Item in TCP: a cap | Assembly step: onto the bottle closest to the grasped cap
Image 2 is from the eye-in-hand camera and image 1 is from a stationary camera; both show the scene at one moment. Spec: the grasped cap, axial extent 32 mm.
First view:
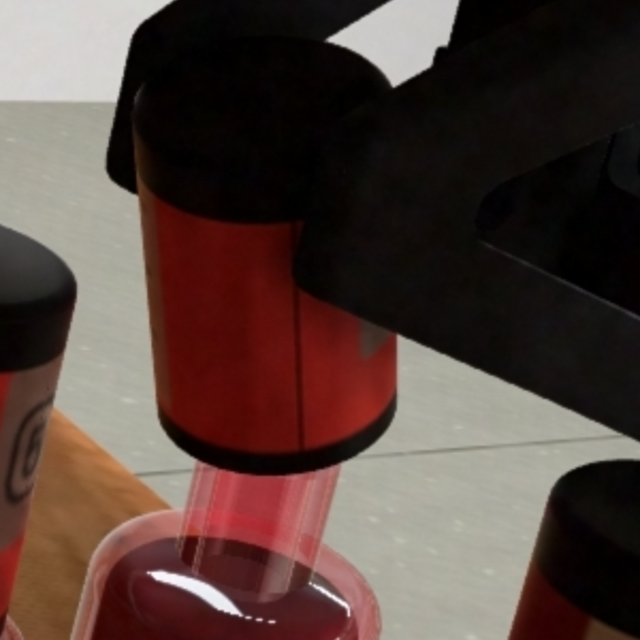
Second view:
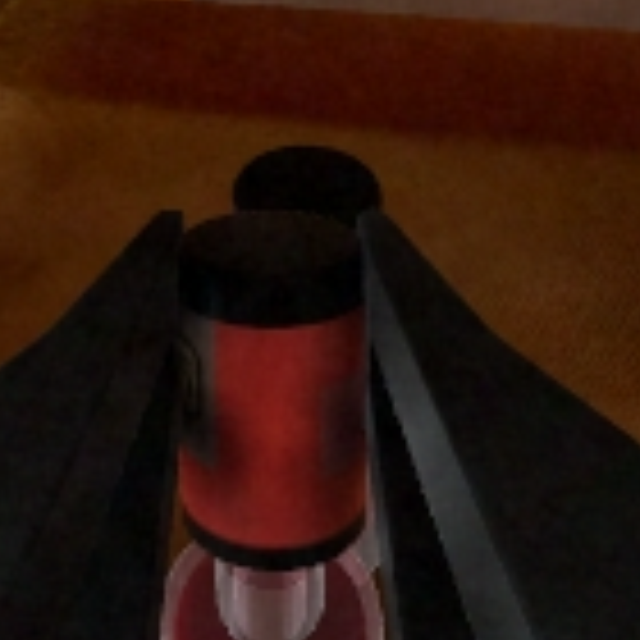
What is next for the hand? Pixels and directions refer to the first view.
Tilt the cap's back end 13 degrees right and 16 degrees farther from the camera, pivoting on its bottom. Move the cap 1 mm right. Then guide it straight on.
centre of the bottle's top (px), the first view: (272, 447)
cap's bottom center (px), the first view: (276, 400)
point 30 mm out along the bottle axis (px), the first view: (348, 136)
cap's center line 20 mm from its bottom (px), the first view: (268, 214)
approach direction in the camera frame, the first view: [-0.19, 0.90, 0.39]
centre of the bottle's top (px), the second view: (269, 533)
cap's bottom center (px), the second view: (273, 505)
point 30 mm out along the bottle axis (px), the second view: (266, 344)
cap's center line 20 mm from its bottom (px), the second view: (271, 338)
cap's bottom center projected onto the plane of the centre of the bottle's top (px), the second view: (273, 531)
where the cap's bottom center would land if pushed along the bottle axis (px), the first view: (265, 445)
